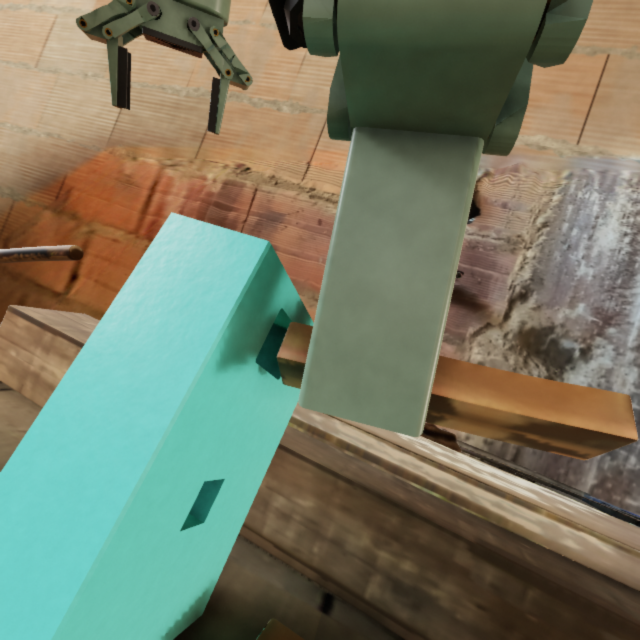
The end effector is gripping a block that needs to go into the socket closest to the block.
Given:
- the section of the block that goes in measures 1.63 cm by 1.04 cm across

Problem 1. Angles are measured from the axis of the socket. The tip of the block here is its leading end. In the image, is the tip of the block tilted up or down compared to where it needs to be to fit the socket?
down
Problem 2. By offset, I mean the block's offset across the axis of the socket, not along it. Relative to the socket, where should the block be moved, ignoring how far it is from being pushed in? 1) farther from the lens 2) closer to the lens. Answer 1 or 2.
1
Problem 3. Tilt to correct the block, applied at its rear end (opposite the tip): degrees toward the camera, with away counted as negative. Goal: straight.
5°
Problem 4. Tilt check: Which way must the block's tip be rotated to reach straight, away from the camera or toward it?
The tip must be rotated 5° away from the camera.
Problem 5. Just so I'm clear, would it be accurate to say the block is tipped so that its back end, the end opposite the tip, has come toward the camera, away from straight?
No
